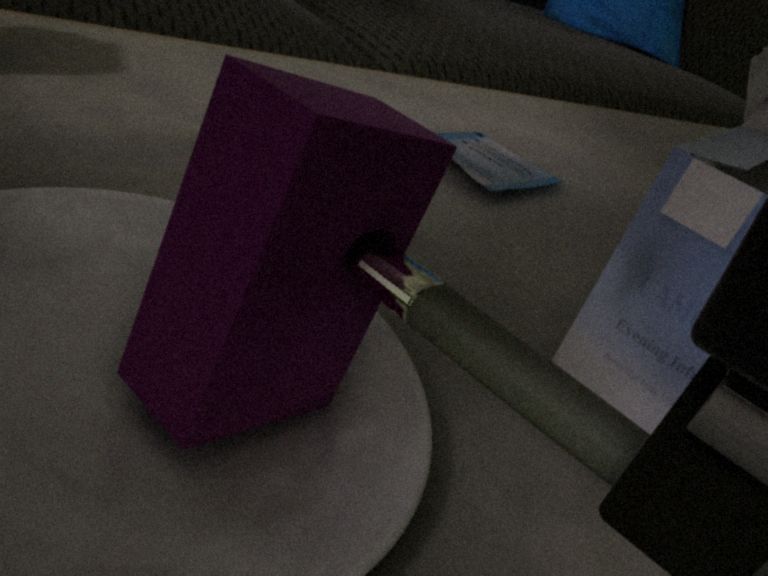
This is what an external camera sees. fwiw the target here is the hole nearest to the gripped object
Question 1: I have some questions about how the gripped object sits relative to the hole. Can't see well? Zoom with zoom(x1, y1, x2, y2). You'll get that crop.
zoom(300, 90, 610, 400)
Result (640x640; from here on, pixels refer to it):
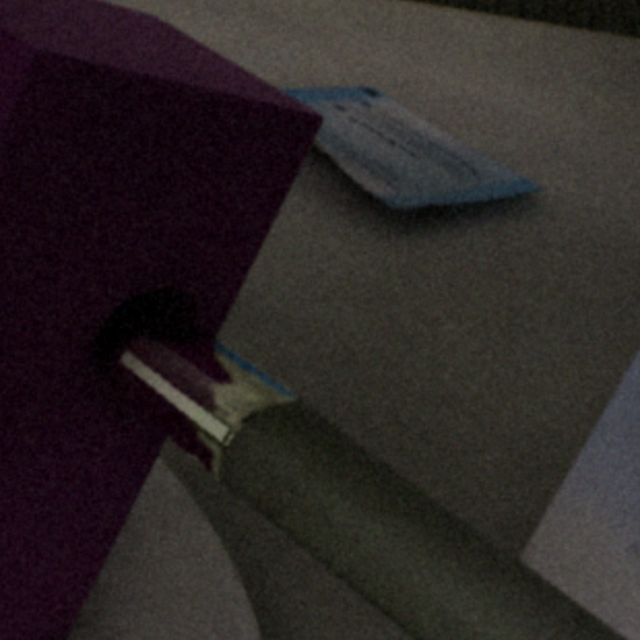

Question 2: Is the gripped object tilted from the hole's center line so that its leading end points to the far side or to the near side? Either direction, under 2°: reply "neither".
neither

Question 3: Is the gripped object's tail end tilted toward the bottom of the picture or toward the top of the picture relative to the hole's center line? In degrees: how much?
1.3° down

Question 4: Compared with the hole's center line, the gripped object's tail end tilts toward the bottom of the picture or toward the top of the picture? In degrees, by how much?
1.3° down

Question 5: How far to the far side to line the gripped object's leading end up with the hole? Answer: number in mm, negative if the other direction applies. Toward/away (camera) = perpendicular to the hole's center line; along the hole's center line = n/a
-1.5

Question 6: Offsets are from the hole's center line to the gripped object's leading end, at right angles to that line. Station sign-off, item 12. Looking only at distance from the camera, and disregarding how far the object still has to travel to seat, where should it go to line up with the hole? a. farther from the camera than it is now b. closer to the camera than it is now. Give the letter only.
b
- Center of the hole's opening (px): (146, 336)
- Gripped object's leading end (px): (154, 352)
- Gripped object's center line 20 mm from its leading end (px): (290, 462)
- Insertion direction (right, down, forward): [-0.70, -0.54, 0.47]
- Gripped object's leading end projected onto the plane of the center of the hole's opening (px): (147, 347)
